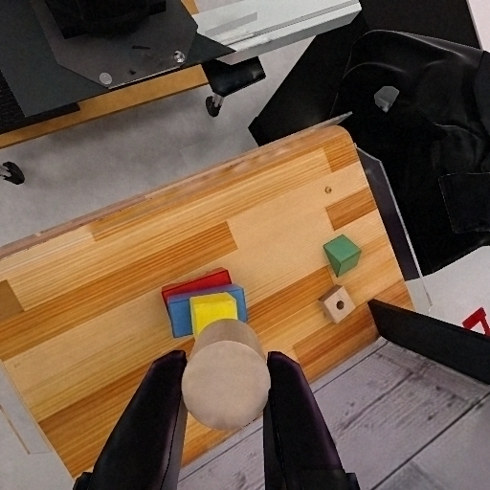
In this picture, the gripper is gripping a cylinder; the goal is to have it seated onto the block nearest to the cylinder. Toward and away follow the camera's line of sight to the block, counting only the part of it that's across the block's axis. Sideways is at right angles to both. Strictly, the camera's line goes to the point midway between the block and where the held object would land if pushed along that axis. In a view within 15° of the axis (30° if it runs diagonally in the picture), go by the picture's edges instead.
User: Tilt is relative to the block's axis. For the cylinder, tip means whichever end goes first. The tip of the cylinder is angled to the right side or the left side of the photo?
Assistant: It is angled to the right side.

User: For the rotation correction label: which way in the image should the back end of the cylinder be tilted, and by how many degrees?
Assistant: Right, 10°

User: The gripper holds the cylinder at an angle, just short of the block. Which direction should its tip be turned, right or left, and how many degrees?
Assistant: Left, 10 degrees

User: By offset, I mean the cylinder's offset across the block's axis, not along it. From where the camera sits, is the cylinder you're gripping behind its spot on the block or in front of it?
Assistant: In front

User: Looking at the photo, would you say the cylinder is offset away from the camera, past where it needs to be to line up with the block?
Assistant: No

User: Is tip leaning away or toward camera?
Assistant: away

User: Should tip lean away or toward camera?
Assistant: toward

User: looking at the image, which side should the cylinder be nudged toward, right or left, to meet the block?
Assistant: right

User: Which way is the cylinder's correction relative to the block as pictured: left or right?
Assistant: Right

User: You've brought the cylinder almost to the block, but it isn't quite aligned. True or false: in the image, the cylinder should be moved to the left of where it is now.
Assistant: False
